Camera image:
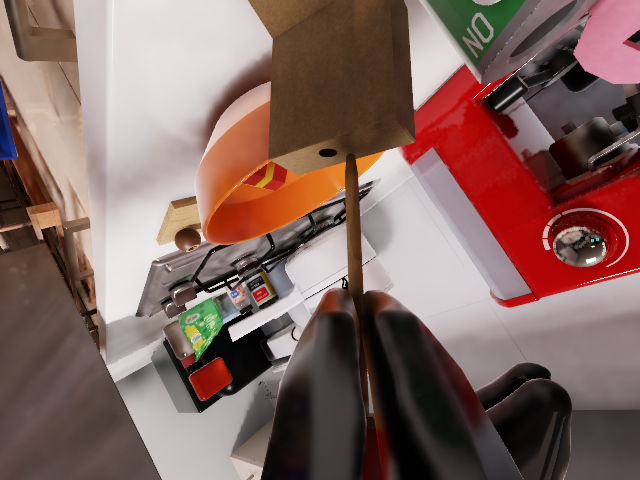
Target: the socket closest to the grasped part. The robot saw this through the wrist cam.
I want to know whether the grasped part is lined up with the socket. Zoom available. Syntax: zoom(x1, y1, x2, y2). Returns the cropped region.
zoom(290, 110, 410, 230)
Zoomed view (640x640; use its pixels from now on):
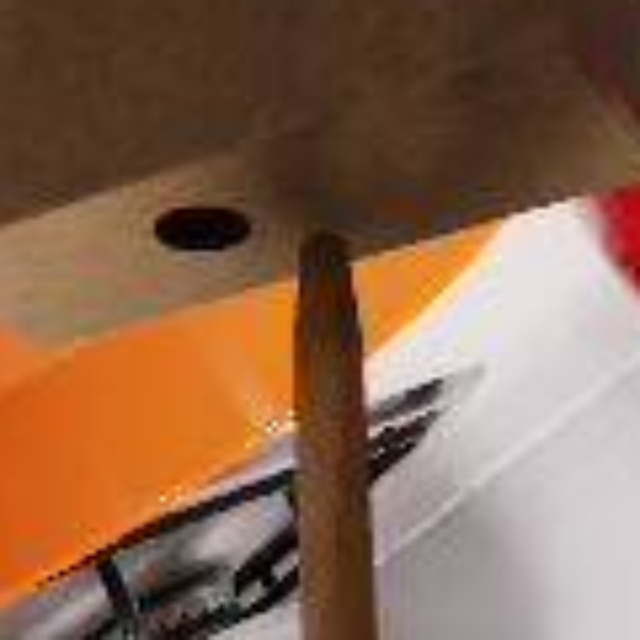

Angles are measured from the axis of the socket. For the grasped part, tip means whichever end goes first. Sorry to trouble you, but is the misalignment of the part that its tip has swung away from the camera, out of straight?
Yes

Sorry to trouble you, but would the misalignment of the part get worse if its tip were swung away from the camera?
Yes

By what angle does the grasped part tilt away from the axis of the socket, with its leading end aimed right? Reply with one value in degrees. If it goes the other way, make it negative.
-1
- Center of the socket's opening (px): [202, 229]
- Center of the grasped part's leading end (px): [323, 235]
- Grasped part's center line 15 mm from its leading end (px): [331, 432]
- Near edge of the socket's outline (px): [199, 205]
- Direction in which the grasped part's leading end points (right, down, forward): [-0.01, -0.96, 0.27]
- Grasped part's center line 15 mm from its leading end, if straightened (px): [326, 438]
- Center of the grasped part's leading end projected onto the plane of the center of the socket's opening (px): [323, 221]
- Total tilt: 4 degrees
